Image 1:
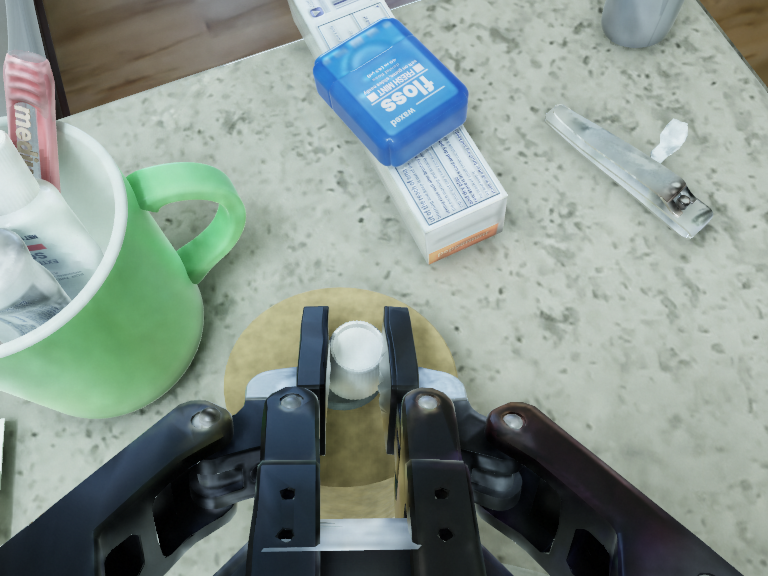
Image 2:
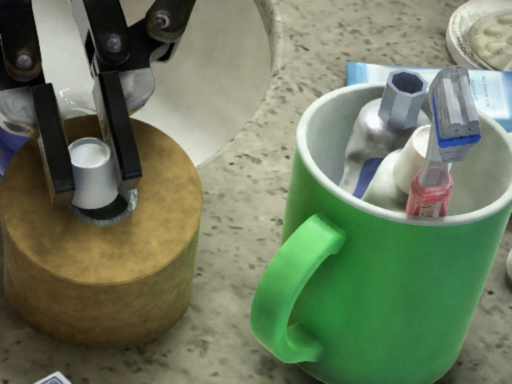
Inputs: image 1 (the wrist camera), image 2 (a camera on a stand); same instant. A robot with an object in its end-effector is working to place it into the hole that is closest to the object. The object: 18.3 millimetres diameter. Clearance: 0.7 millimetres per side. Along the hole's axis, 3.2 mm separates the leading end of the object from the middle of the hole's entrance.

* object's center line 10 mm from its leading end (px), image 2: [90, 169]
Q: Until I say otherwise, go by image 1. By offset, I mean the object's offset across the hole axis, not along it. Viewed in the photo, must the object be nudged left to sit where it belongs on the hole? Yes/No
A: Yes
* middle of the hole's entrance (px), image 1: [342, 374]
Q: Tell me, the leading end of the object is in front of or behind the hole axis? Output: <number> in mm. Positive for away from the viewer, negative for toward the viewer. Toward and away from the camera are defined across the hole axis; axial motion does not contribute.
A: -0.4
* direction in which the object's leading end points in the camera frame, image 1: [-0.08, 0.45, 0.89]
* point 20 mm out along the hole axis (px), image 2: [102, 163]
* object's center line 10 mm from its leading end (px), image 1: [355, 358]
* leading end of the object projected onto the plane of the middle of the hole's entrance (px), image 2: [92, 196]
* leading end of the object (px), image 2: [91, 191]
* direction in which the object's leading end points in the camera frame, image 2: [-0.03, 0.71, 0.70]
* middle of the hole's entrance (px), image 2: [101, 195]
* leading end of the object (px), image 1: [354, 370]
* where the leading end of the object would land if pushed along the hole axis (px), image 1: [353, 376]
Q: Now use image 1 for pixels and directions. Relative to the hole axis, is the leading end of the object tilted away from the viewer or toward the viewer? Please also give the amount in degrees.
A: 13.7° away
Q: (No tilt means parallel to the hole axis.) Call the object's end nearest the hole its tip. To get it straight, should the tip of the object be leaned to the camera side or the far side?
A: Lean it 13.7° to the camera side.
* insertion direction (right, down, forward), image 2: [-0.10, 0.53, 0.84]
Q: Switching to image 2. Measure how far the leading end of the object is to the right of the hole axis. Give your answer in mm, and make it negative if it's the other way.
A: -3.3
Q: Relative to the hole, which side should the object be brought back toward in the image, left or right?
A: Right
